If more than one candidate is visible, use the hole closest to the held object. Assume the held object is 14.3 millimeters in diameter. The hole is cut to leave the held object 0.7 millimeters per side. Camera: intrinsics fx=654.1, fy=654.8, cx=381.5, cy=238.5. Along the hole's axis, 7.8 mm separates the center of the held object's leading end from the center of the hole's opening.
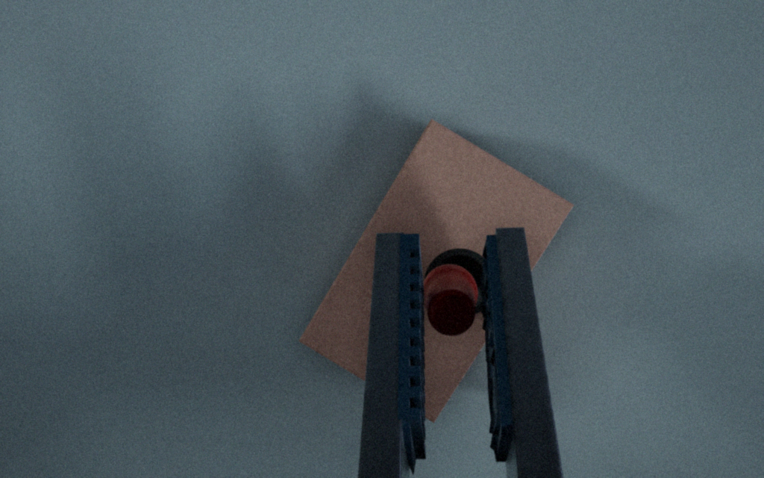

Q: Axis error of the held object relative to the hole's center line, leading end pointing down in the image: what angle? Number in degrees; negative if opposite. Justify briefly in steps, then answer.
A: Leading end at (449, 291)
30 mm back along its center line: (451, 311)
If it were straight, that would be at (453, 317)
The difference has a component of 5.9 px up in the image
At about 4.55 px/mm, that's 5.9 / 4.55 = 1.3 mm
Its back end leans asin(1.3 / 30) = 2° that way, so its leading end points down in the image
Answer: 2
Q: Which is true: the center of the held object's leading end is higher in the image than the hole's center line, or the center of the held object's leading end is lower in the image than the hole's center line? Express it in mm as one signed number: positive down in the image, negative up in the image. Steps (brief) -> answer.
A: Leading end at (449, 291), hole at (459, 283)
Gap along the axis ≈ 7.8 mm
Pushed straight in, it lands at (448, 285)
Its miss has a component of 2.3 px down in the image
Scale that way ≈ 3.62 px/mm
Offset = 2.3 / 3.62 = 0.6 mm
Answer: 0.6
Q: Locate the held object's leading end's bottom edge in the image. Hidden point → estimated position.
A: (449, 317)
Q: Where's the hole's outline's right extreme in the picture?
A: (488, 283)
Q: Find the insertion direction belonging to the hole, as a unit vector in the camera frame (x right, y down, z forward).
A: [0.07, -0.11, 0.99]
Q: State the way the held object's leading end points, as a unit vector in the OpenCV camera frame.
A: [0.09, -0.07, 0.99]
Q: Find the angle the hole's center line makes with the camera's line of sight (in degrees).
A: 11
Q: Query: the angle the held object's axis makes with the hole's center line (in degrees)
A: 3
